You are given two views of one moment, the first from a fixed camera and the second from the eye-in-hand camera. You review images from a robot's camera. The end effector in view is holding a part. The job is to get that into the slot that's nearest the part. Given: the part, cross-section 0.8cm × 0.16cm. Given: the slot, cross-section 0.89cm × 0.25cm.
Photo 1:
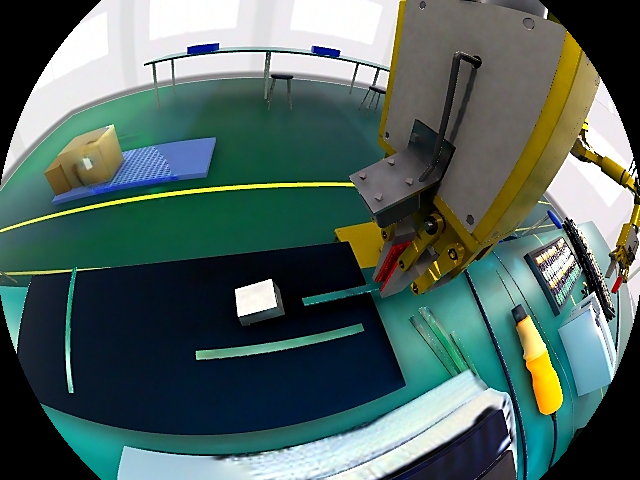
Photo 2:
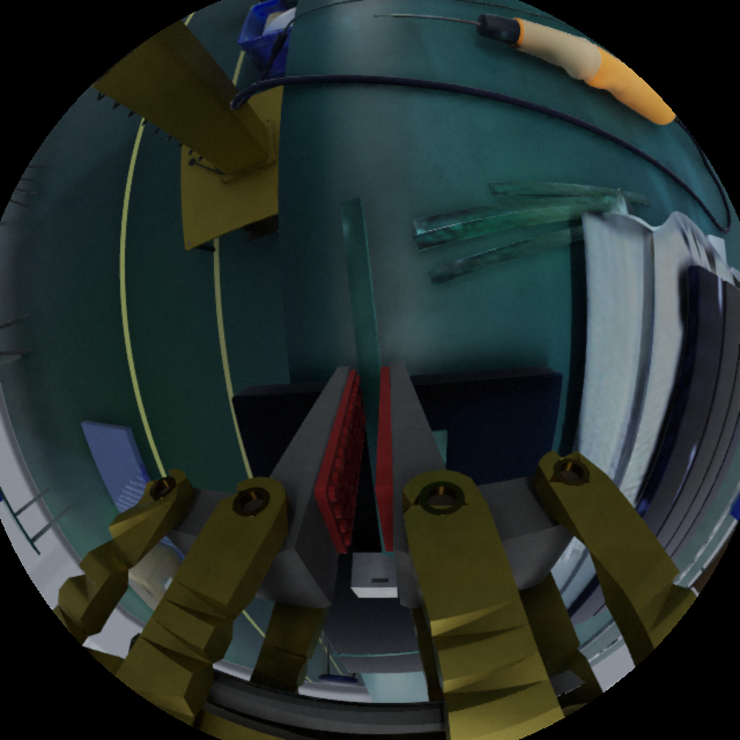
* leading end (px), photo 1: (303, 302)
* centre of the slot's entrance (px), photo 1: (276, 297)
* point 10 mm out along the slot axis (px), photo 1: (288, 294)
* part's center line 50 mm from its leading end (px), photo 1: (357, 290)
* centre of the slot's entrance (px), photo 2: (379, 580)
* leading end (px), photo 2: (390, 555)
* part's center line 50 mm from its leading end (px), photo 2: (381, 476)
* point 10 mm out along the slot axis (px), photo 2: (378, 576)
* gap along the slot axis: 0.0188 m
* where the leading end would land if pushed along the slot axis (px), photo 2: (391, 565)
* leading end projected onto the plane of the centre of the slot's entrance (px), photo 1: (281, 308)
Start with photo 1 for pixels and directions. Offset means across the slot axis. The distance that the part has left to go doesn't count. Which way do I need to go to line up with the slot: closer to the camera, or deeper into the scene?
Closer to the camera.
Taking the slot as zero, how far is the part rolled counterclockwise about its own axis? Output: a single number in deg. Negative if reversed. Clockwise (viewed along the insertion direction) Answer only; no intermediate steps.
-18.9
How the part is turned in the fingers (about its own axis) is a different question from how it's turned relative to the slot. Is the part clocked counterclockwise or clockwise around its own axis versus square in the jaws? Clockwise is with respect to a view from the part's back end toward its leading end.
clockwise
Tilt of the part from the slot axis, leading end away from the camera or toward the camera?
toward
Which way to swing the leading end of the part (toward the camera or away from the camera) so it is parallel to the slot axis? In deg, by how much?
away, 19.7 deg
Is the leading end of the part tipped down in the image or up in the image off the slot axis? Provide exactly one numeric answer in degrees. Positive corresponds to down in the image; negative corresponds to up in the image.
-6.3
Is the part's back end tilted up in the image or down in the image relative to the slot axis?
down
